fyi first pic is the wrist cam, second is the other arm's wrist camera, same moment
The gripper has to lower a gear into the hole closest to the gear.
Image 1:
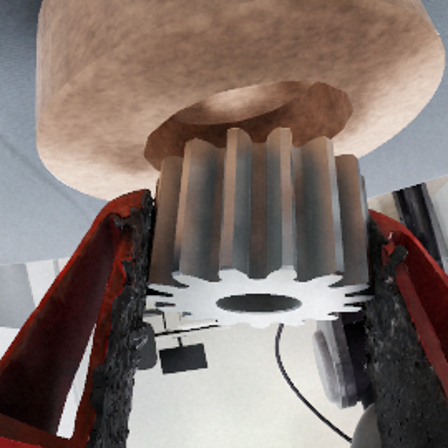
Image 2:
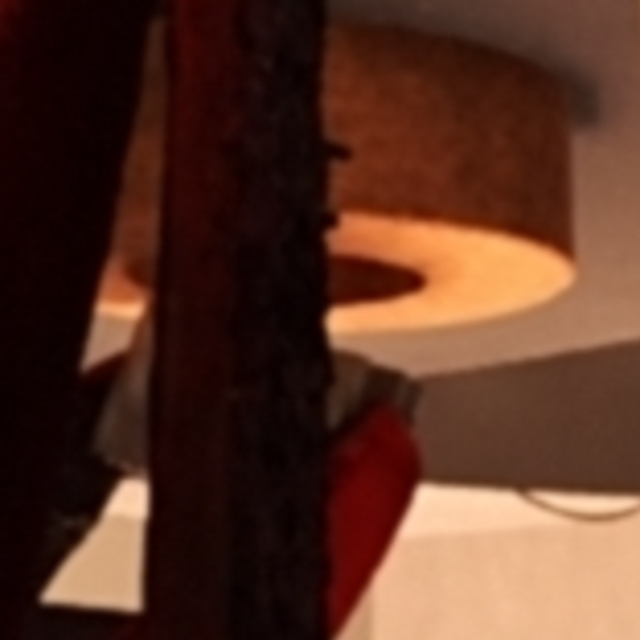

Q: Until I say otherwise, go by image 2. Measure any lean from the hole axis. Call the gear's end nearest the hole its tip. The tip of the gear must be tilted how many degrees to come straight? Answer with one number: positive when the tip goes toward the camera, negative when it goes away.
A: -3°
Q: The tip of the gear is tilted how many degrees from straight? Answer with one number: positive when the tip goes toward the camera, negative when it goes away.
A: +3°
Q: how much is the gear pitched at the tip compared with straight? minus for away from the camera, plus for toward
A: +3°
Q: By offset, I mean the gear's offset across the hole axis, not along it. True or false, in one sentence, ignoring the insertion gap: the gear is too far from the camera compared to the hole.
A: True, it is too far from the camera.
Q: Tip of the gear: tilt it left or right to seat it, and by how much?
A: Left by 17°
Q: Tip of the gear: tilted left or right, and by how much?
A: Right by 17°
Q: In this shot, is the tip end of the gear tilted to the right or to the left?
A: It's tilted to the right.
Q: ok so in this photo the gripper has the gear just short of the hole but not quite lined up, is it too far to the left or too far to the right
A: too far to the right
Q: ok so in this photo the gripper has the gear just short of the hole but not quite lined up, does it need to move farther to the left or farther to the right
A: farther to the left
